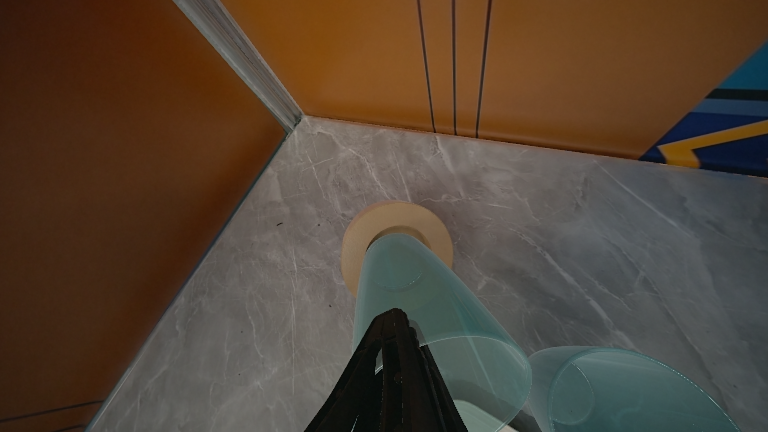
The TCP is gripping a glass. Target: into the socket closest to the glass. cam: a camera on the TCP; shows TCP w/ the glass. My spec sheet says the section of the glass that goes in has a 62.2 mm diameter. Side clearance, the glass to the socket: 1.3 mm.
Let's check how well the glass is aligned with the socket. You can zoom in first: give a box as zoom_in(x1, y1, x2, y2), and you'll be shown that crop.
zoom_in(290, 200, 490, 400)
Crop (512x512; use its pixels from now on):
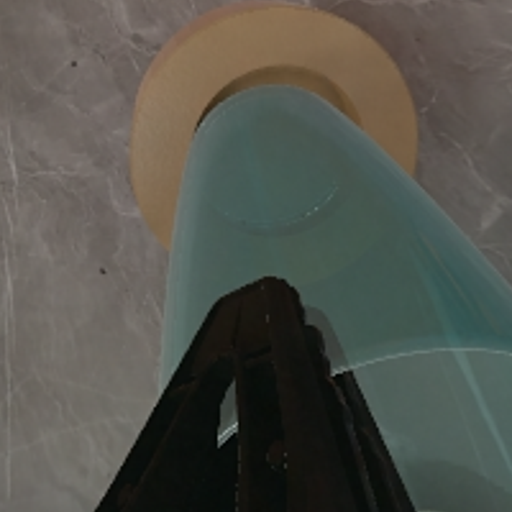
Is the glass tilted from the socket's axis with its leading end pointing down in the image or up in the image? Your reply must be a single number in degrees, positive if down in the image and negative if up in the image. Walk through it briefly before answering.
Leading end at (268, 156)
50 mm back along its center line: (303, 255)
If it were straight, that would be at (306, 219)
The difference has a component of 38.3 px down in the image
At about 3.56 px/mm, that's 38.3 / 3.56 = 10.8 mm
Its tail end leans asin(10.8 / 50) = 12° that way, so its leading end points up in the image
=> -12
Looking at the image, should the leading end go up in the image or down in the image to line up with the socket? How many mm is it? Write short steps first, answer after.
Leading end at (268, 156), socket at (279, 152)
Gap along the axis ≈ 8.1 mm
Pushed straight in, it lands at (264, 149)
Its miss has a component of 4.4 px up in the image
Scale that way ≈ 2.66 px/mm
Offset = 4.4 / 2.66 = 1.7 mm
=> 1.7 mm down
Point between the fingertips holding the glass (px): (265, 310)
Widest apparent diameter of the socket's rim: 179 px
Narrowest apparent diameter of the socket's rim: 167 px
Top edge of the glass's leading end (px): (272, 82)
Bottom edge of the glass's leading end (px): (265, 223)
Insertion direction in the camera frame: [-0.15, -0.14, 0.98]
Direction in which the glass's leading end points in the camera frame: [-0.14, -0.35, 0.93]
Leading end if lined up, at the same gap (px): (284, 160)
